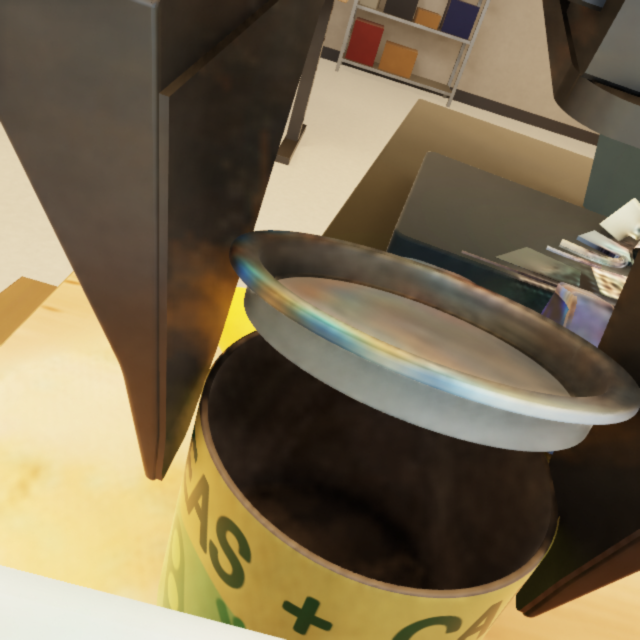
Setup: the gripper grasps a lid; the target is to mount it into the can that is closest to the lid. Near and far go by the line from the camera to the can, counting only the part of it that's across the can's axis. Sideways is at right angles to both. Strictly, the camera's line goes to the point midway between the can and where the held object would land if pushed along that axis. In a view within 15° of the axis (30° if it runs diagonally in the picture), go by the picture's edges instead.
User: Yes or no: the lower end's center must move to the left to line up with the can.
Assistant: no
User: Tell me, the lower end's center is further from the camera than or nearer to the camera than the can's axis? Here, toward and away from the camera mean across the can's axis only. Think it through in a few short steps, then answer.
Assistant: Lower end at (412, 349), can at (383, 425)
Gap along the axis ≈ 15.4 mm
Pushed straight in, it lands at (382, 416)
Its miss has a component of 8.4 px further from the camera
Scale that way ≈ 3.44 px/mm
Offset = 8.4 / 3.44 = 2.4 mm
So: further
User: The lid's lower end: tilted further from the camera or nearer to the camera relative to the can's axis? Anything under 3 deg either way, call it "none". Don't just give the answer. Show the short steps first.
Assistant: If it were straight, the lid would be seen about 59° from end-on
It's seen about 73° from end-on
Its upper end leans 73 - 59 = 14° further from the camera, so its lower end points nearer to the camera
So: nearer
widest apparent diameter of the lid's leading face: 368 px
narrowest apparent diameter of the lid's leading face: 111 px
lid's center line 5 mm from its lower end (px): (423, 322)
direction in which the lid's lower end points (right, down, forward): [-0.31, 0.90, 0.30]
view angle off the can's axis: 52 deg
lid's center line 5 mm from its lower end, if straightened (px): (423, 325)
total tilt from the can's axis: 13 deg
